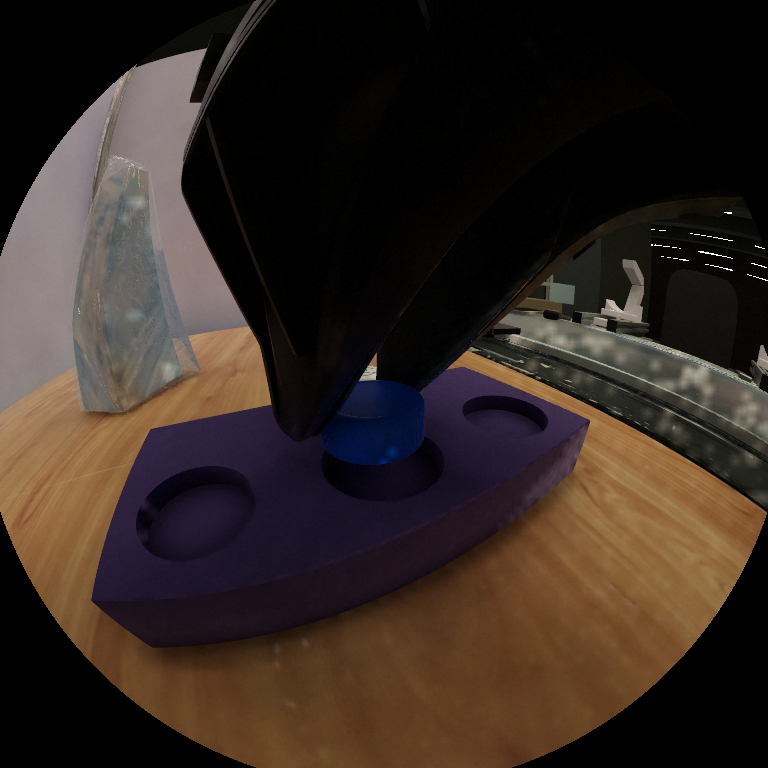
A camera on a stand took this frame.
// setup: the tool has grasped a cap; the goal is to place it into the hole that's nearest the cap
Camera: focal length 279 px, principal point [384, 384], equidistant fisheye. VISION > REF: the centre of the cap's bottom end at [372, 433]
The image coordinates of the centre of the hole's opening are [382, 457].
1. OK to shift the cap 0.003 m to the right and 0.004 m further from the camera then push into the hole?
Not yet. That move goes the wrong way. Move the cap 0.003 m to the right and 0.004 m nearer to the camera. Then slide it straight in.
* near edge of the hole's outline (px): [384, 501]
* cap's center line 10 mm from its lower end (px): [371, 403]
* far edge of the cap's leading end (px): [372, 411]
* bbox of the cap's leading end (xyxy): [321, 411, 423, 465]
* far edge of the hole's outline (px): [381, 427]
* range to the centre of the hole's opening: 8.3 cm
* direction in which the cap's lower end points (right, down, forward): [0.02, 0.93, 0.36]
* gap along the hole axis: 0.006 m
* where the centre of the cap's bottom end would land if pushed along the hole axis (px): [373, 450]
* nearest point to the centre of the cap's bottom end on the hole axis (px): [382, 441]
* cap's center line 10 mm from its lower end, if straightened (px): [371, 403]
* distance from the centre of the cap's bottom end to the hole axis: 0.005 m
